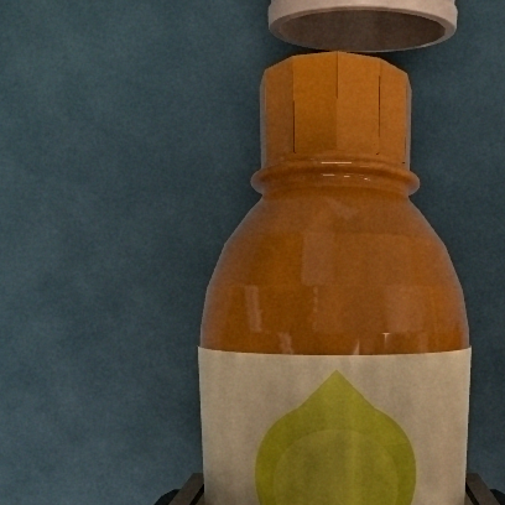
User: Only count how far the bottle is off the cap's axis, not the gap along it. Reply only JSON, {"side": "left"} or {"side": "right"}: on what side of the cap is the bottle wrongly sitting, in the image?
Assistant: {"side": "left"}

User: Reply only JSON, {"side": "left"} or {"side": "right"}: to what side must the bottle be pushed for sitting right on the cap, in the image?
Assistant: {"side": "right"}

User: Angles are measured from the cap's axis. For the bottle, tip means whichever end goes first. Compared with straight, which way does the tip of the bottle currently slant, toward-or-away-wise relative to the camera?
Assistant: Away from the camera

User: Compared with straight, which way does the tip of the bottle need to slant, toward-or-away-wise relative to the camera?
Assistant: Toward the camera
